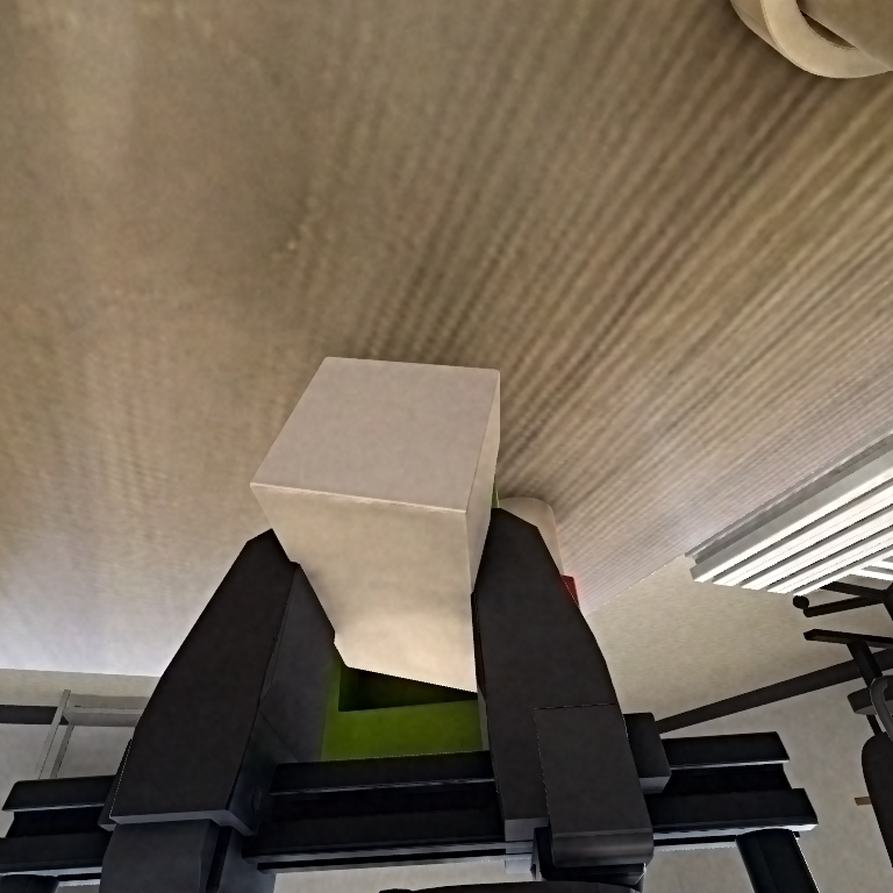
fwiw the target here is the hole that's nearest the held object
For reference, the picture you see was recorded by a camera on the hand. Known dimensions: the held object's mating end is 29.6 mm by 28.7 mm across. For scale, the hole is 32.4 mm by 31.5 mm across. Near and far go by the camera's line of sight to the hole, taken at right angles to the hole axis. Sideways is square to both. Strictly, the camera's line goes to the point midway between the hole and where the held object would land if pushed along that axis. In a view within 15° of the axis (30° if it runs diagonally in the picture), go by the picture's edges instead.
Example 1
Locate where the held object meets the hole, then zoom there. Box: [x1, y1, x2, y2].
[160, 260, 650, 750]
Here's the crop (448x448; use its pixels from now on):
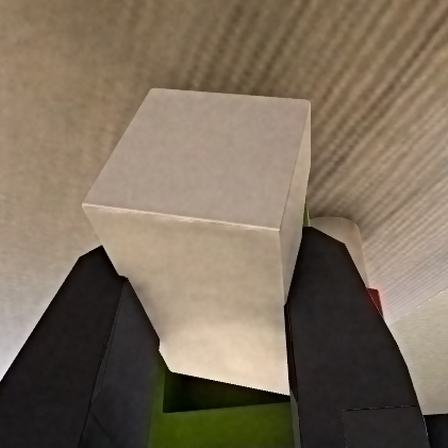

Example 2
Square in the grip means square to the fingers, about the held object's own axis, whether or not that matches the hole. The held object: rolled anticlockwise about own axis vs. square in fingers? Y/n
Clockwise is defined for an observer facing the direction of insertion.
no

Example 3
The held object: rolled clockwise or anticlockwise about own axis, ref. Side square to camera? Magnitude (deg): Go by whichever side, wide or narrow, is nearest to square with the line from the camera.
25 degrees clockwise

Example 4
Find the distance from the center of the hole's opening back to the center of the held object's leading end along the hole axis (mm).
4.4

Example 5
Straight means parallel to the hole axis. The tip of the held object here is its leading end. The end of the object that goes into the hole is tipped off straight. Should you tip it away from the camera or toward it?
away

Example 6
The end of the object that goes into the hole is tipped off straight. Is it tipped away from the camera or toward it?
toward

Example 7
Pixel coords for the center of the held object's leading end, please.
[244, 327]

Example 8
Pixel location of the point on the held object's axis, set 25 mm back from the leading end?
[233, 274]

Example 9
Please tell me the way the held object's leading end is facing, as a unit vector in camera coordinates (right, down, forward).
[0.07, 0.69, 0.72]

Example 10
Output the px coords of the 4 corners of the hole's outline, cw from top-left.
[170, 290], [285, 277], [296, 401], [162, 413]

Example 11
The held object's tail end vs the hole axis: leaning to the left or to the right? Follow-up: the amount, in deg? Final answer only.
7 degrees right

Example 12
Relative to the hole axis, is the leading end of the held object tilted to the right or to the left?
left

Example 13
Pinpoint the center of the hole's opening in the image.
[227, 340]

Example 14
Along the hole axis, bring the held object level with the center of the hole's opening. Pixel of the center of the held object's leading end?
[247, 333]

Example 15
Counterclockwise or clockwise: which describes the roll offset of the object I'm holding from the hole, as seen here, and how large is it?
Clockwise, 15°.

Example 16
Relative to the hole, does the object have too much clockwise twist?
Yes.
